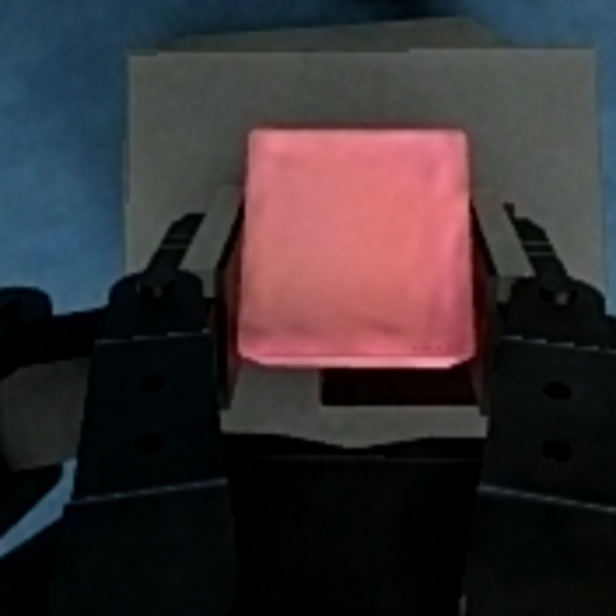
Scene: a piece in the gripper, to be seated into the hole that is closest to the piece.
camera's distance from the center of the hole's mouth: 17.7 cm
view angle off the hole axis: 8°
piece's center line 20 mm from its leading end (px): [356, 253]
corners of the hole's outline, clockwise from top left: [318, 202], [515, 200], [522, 405], [319, 406]
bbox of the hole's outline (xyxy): [318, 200, 522, 406]
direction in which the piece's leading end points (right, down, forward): [0.01, 0.35, 0.94]
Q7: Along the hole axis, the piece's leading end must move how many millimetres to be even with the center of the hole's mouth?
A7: Hard to tell when looking along the axis: roughly 0 to 13 mm. A look from the side would settle it.
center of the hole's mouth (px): [418, 302]
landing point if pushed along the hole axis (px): [356, 268]
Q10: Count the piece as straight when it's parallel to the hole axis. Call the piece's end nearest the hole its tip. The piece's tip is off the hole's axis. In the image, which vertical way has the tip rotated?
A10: Down
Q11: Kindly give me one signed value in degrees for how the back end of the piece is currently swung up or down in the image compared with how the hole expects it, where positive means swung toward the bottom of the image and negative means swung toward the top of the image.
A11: -13°
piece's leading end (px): [356, 270]
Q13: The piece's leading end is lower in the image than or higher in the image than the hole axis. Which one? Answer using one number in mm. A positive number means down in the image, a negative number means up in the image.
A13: -7
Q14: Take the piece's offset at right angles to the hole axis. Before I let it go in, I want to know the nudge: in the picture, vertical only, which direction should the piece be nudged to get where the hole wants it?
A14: Down
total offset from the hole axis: 14 mm
